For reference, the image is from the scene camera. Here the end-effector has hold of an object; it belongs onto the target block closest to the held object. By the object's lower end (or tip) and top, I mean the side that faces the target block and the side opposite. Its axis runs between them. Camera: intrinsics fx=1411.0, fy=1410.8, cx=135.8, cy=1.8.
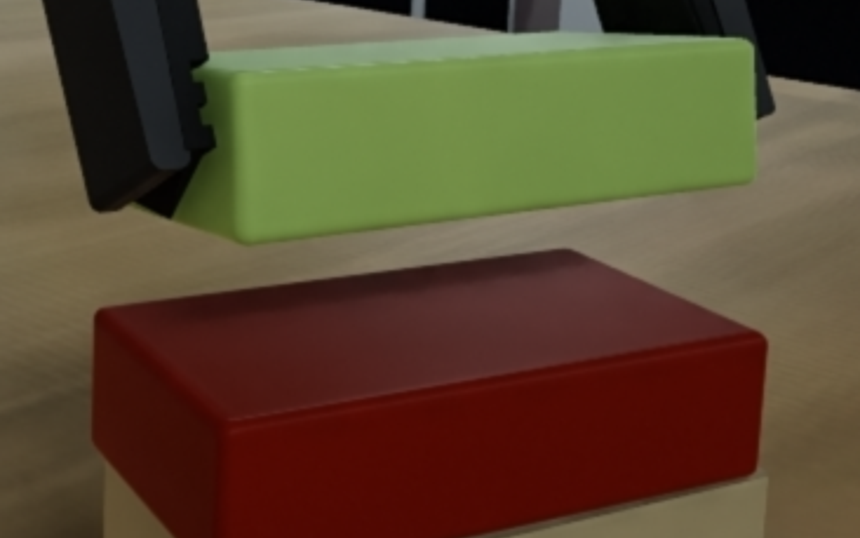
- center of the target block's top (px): (427, 318)
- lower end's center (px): (430, 193)
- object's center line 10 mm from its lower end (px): (427, 96)
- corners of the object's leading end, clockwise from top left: (104, 202), (561, 154), (763, 185), (241, 250)
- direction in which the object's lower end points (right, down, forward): [0.03, 1.00, 0.02]
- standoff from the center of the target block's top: 10.7 mm
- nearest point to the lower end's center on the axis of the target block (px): (433, 213)
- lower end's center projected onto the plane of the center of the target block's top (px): (425, 293)
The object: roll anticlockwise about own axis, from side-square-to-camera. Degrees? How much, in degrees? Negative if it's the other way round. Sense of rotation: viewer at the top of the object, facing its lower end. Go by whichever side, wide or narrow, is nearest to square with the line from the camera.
35.5
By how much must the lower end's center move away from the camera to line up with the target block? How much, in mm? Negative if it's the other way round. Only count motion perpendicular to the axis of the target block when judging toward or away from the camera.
-7.3
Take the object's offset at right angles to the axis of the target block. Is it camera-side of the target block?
No.
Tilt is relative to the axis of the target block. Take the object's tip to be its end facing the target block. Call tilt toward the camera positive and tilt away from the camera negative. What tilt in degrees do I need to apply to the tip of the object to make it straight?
-6.0°
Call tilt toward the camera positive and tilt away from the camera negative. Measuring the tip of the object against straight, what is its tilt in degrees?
+6.0°
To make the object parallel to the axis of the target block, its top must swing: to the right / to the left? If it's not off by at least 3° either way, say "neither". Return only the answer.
right
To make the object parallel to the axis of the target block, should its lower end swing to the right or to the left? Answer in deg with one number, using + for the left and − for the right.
4.5
